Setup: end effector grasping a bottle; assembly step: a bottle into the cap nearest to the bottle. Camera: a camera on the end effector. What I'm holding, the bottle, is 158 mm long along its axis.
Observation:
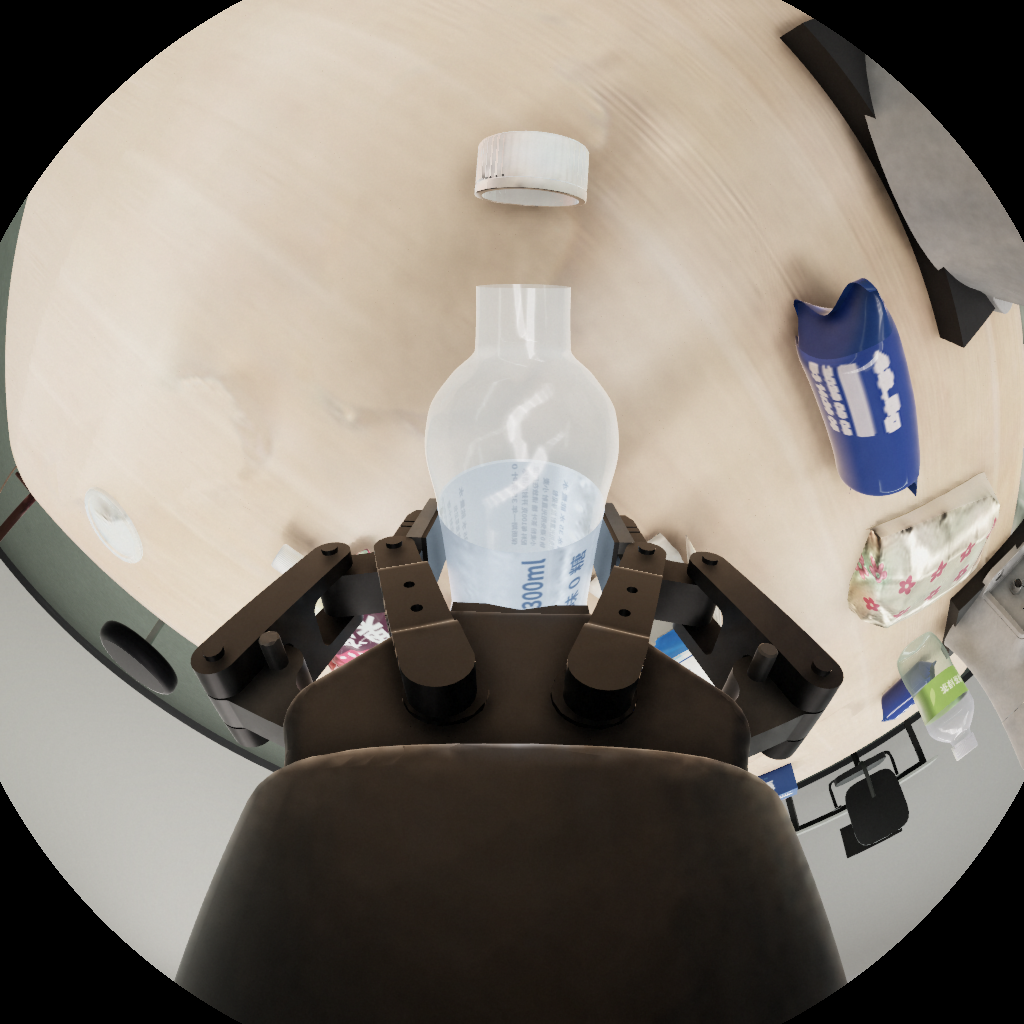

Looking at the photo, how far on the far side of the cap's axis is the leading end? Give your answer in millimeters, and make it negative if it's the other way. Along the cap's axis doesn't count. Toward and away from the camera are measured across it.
-9
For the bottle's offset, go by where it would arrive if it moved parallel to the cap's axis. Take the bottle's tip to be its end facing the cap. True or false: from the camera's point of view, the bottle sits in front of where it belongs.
True
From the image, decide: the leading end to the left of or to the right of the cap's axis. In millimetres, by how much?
0 mm
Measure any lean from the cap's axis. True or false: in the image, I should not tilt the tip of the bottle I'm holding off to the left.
True
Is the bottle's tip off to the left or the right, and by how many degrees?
The left, 3°
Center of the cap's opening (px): [530, 198]
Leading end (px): [523, 285]
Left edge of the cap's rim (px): [481, 196]
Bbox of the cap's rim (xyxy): [482, 188, 578, 206]
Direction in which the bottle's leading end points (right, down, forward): [0.00, -0.82, -0.57]
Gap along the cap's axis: 27 mm
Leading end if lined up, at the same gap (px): [524, 284]
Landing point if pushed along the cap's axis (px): [529, 192]
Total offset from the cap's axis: 9 mm
